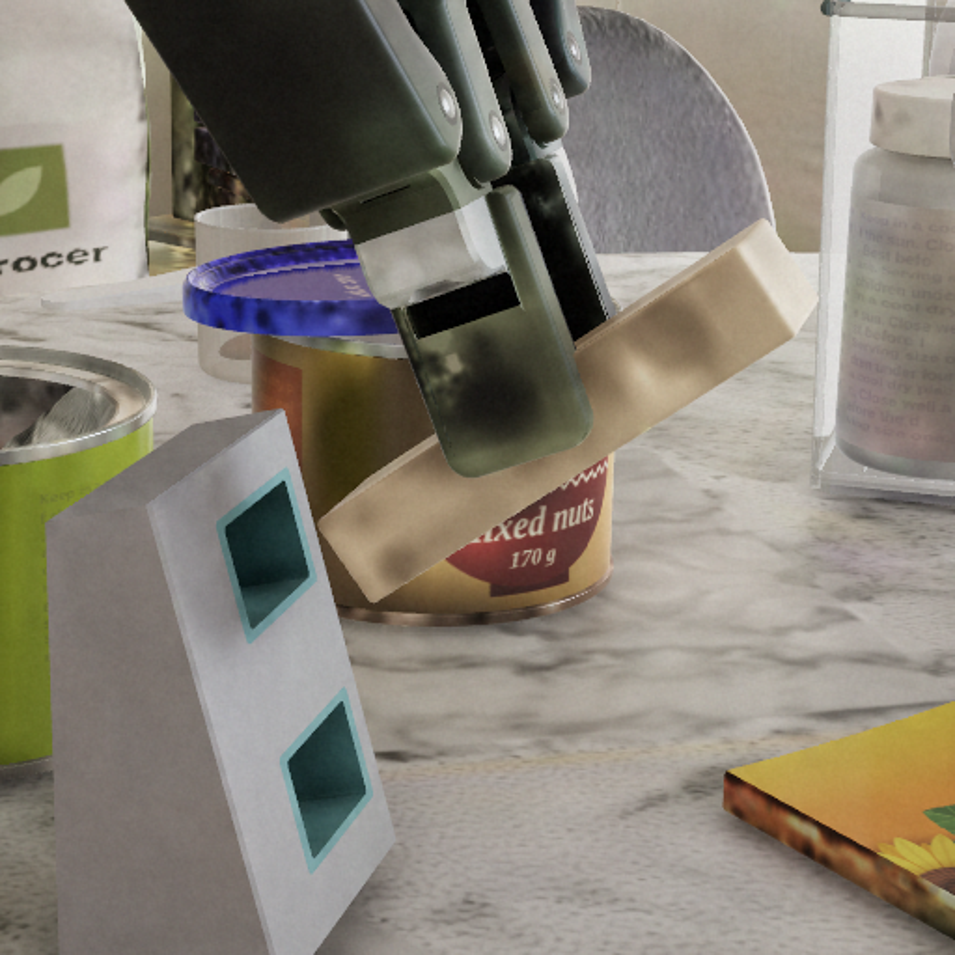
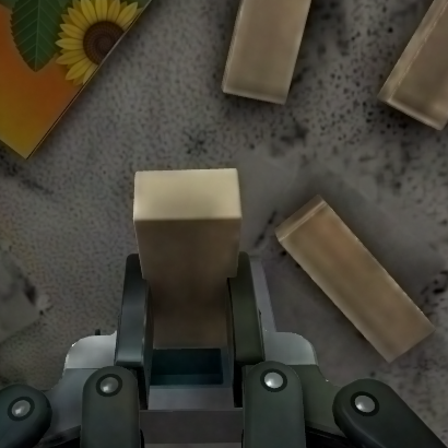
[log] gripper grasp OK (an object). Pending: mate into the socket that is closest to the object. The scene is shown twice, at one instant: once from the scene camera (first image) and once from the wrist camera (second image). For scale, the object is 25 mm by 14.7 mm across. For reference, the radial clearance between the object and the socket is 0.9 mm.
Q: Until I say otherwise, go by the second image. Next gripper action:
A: Swing the object's back end 22° away from the camera, pivoting on its leading end. Move the object 3.0 mm left. Then push it straight in.
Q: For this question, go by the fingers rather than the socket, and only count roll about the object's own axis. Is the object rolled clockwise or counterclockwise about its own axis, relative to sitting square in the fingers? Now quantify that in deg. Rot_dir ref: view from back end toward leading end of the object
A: 0°
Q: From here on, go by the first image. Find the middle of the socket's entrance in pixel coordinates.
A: x=268, y=552
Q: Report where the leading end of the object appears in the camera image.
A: x=368, y=540
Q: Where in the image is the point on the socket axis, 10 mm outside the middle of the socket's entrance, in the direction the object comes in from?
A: x=327, y=543
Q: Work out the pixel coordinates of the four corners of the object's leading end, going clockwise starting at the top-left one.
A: x=313, y=524, x=366, y=478, x=419, y=555, x=370, y=606
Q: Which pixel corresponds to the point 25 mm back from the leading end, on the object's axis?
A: x=497, y=456
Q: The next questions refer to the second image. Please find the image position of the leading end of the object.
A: x=191, y=328
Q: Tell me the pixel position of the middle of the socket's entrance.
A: x=183, y=366
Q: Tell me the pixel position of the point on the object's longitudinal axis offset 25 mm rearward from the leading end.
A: x=190, y=293
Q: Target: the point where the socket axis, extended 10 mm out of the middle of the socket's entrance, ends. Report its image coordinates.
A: x=182, y=345
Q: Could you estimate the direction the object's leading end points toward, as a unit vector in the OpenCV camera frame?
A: [0.05, 0.62, 0.78]
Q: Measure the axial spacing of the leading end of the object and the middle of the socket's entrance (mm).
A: 17.8
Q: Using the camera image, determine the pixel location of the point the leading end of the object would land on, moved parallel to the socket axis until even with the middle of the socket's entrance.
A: x=192, y=366
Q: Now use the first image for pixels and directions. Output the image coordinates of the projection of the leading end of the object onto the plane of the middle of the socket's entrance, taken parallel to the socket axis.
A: x=261, y=557
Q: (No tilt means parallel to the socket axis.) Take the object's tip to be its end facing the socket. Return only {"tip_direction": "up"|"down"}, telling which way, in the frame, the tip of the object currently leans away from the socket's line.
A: {"tip_direction": "down"}
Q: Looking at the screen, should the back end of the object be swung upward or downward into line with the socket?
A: downward
